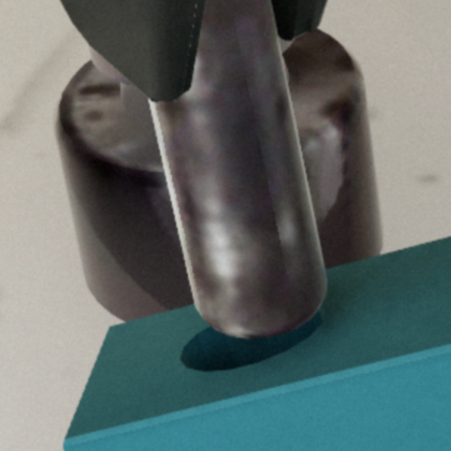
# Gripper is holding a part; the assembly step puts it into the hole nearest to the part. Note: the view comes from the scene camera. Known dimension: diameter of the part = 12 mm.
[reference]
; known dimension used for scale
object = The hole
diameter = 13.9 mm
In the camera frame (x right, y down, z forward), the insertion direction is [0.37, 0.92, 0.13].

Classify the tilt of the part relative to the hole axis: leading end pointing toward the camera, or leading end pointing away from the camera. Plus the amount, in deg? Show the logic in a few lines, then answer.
If it were straight, the part would be seen about 70° from end-on
It's seen about 59° from end-on
Its tail end leans 70 - 59 = 11° toward the camera, so its leading end points away from the camera
Final answer: Away, 11 deg
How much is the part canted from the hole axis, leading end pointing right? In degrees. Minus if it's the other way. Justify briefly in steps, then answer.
Leading end at (263, 307)
20 mm back along its center line: (222, 116)
If it were straight, that would be at (188, 110)
The difference has a component of 29.3 px right
At about 11.21 px/mm, that's 29.3 / 11.21 = 2.6 mm
Its tail end leans asin(2.6 / 20) = 7° that way, so its leading end points left
Final answer: -7
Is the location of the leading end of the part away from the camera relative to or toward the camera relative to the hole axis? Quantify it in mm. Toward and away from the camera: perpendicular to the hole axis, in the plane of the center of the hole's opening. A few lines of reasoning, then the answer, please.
Leading end at (263, 307), hole at (251, 335)
Gap along the axis ≈ 2.6 mm
Pushed straight in, it lands at (273, 333)
Its miss has a component of 5.6 px toward the camera
Scale that way ≈ 3.87 px/mm
Offset = 5.6 / 3.87 = 1.4 mm
Final answer: Toward, 1.4 mm
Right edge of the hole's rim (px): (324, 309)
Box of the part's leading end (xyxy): [198, 273, 329, 344]
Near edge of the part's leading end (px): (275, 342)
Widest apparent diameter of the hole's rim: 153 px
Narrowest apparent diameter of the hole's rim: 54 px
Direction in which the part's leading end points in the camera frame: [0.25, 0.91, 0.34]
